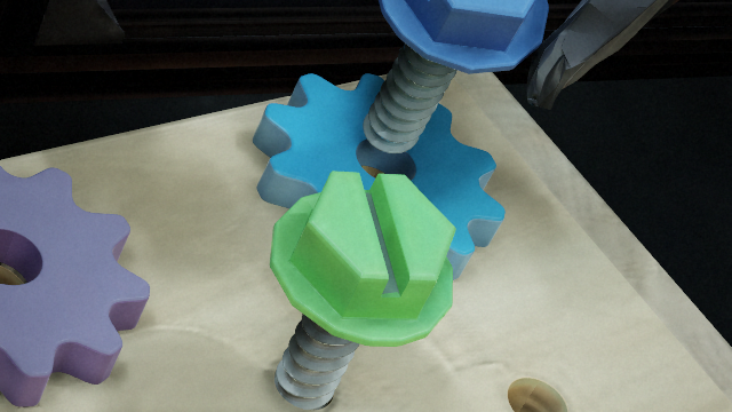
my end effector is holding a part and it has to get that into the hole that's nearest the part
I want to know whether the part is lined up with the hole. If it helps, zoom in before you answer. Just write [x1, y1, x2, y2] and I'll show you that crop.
[220, 0, 500, 280]
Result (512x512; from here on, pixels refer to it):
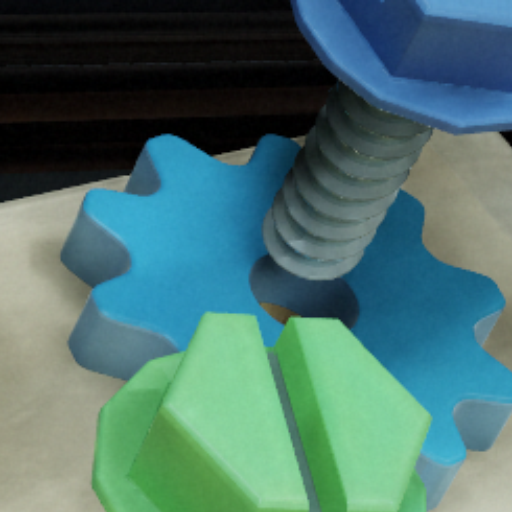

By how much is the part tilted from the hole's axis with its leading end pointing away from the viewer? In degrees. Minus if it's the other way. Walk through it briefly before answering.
Leading end at (303, 245)
30 mm back along its center line: (386, 92)
If it were straight, that would be at (405, 49)
The difference has a component of 39.5 px toward the viewer
At about 5.34 px/mm, that's 39.5 / 5.34 = 7.4 mm
Its upper end leans asin(7.4 / 30) = 14° that way, so its leading end points away from the viewer
=> 14

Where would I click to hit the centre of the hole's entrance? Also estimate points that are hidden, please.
(304, 293)

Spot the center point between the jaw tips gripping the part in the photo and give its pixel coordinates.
(398, 79)

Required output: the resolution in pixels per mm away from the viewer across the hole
5.5

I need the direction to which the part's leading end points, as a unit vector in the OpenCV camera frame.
[-0.29, 0.51, 0.81]

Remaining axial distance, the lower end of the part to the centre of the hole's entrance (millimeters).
3.9 mm

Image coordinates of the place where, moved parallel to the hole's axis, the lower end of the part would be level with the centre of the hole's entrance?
(290, 269)

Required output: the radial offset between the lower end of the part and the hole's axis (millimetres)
3.8
